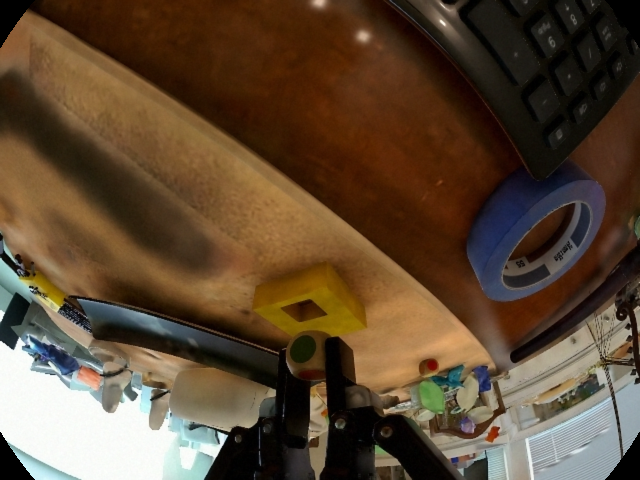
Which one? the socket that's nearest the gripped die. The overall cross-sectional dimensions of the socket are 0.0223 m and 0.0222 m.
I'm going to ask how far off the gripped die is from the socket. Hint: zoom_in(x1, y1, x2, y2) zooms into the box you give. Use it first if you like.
zoom_in(240, 250, 420, 430)
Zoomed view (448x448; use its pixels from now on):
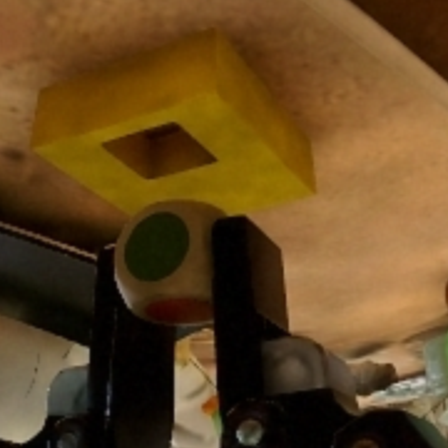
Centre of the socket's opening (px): (159, 153)
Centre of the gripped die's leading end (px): (182, 220)
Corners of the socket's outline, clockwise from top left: (97, 143), (175, 120), (220, 161), (146, 180)
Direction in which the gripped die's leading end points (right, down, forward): [-0.01, -0.64, 0.76]
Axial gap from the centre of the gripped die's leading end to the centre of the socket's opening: 22.9 mm
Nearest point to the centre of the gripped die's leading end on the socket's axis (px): (157, 238)
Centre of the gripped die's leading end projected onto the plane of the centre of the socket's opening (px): (183, 131)

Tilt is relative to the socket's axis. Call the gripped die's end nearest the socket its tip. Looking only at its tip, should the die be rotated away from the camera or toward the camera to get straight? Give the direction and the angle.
Toward the camera, 4°

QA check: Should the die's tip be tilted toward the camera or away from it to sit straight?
The tip should be tilted 4° toward the camera.

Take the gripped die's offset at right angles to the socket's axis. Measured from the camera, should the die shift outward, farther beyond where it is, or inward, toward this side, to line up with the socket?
Outward

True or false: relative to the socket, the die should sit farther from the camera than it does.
True

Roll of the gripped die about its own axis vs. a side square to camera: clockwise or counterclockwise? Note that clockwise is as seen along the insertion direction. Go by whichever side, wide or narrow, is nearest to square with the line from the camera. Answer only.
Counterclockwise

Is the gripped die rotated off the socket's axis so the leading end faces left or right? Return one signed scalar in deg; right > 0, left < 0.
0
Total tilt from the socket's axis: 4°
